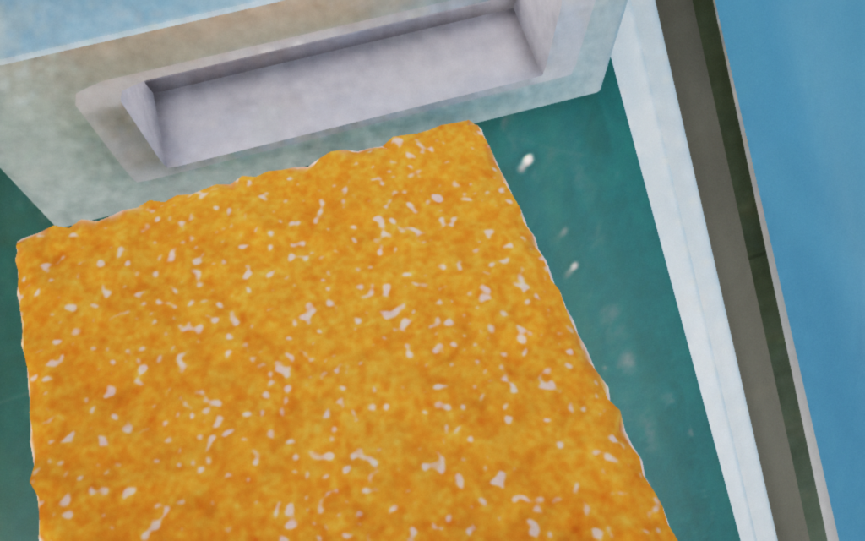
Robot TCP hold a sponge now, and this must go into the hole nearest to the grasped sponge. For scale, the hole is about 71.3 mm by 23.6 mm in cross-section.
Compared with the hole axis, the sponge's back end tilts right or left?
Right

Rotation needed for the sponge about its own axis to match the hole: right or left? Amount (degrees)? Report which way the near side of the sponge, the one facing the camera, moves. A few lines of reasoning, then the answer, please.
Across its leading end, its midline runs from (41, 269) to (473, 154)
Matched to the hole, that would run from (45, 274) to (473, 149)
So it's rolled about 2° right
Answer: 2 degrees left

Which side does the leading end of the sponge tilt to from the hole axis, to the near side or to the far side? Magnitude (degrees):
7 degrees to the far side
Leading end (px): (267, 209)
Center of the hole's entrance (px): (353, 80)
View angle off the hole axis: 53 degrees
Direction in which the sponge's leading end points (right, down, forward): [-0.32, -0.82, 0.48]
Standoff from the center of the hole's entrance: 19.2 mm
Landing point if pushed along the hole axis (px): (242, 109)
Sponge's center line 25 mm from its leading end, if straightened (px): (303, 358)
